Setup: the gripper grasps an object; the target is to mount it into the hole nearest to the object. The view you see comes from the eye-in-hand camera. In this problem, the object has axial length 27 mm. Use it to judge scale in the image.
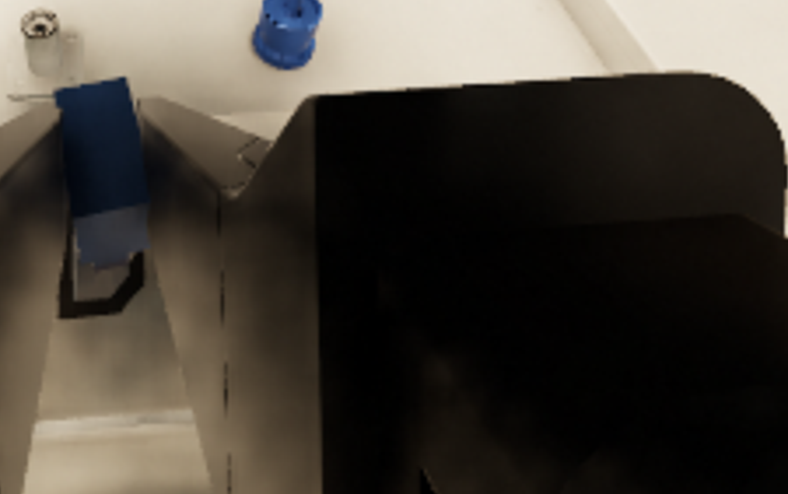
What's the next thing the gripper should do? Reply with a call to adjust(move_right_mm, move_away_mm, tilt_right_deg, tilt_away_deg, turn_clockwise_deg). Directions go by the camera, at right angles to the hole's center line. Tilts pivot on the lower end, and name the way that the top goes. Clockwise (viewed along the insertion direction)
adjust(-2.0, -1.5, 0, -1, 0)
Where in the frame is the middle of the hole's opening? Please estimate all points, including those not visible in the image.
(99, 242)
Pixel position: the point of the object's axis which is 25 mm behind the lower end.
(102, 147)
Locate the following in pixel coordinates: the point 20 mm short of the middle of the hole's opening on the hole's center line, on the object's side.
(94, 195)
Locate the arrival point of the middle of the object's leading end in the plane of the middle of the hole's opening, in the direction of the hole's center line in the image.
(109, 232)
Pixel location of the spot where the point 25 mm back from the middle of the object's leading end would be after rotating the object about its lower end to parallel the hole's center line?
(103, 150)
